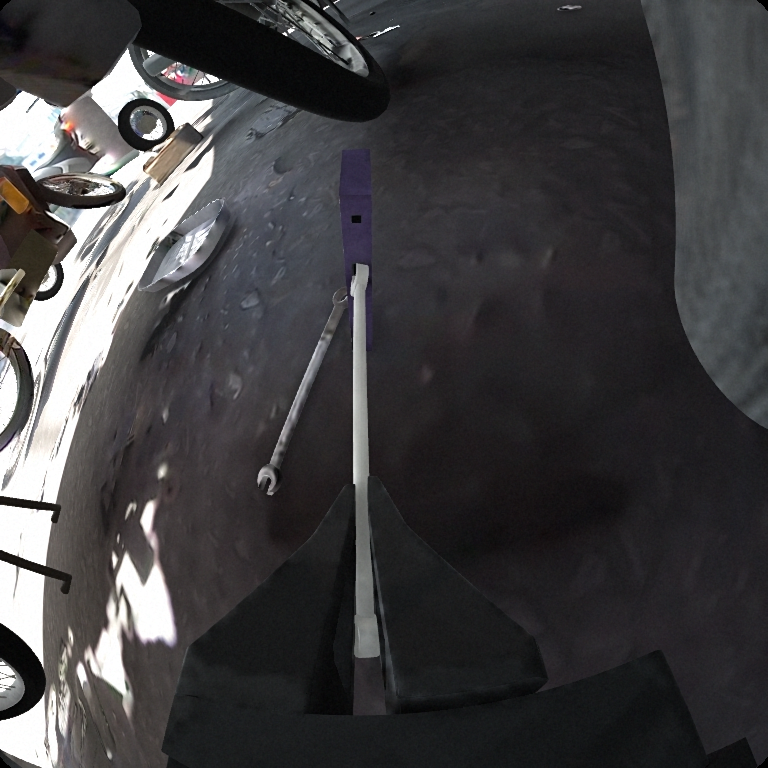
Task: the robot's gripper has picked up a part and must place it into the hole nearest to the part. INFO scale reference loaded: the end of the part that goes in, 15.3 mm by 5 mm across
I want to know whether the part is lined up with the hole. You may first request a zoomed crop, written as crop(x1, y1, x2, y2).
crop(310, 210, 470, 370)
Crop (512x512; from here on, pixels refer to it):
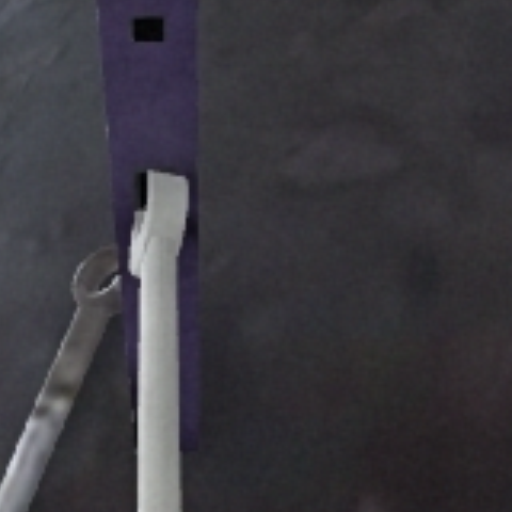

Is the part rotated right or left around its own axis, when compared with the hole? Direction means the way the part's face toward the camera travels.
Right

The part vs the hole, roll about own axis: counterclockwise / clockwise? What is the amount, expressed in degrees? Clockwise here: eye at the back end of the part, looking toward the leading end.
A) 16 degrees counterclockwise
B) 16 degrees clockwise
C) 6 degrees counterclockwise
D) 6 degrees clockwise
B

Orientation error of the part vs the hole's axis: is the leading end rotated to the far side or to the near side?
Far side

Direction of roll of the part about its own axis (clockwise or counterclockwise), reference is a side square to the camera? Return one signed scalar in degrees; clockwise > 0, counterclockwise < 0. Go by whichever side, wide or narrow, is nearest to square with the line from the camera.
14

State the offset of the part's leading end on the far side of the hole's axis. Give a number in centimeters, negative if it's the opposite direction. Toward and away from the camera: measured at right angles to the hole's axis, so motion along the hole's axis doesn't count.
-0.5

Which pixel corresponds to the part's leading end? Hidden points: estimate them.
(158, 193)

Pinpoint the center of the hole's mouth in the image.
(155, 208)

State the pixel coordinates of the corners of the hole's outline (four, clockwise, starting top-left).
(134, 172), (174, 171), (175, 242), (139, 244)

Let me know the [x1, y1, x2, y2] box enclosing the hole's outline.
[134, 171, 175, 244]

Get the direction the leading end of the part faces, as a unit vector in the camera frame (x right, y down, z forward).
[-0.04, -0.83, 0.56]

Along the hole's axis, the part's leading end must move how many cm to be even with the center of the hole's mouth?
0.1 cm

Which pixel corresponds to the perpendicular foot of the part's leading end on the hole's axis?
(156, 213)

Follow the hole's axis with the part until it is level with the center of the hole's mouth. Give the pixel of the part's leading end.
(158, 188)

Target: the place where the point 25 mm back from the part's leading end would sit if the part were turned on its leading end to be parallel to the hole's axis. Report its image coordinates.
(159, 326)
